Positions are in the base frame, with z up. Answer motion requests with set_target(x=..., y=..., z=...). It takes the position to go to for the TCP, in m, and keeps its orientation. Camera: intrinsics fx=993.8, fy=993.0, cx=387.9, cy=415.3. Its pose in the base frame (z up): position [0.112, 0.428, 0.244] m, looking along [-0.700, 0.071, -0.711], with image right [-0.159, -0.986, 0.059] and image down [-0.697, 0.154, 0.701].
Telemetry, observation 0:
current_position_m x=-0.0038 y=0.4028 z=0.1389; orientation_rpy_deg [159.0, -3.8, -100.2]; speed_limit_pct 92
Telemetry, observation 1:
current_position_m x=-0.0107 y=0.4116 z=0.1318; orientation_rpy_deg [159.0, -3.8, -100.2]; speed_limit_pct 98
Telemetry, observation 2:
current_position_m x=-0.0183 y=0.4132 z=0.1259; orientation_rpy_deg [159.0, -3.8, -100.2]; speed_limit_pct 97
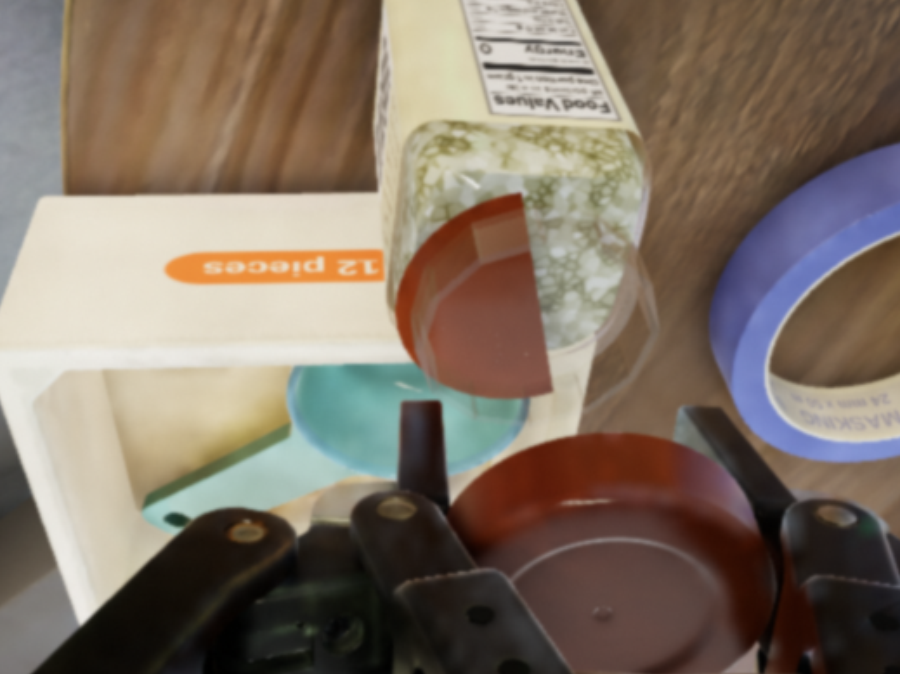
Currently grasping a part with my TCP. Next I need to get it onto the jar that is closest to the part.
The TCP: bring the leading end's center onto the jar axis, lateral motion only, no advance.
set_target(x=-0.0080, y=0.4146, z=0.1259)

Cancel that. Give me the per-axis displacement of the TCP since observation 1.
x=-0.0076 y=0.0016 z=-0.0059
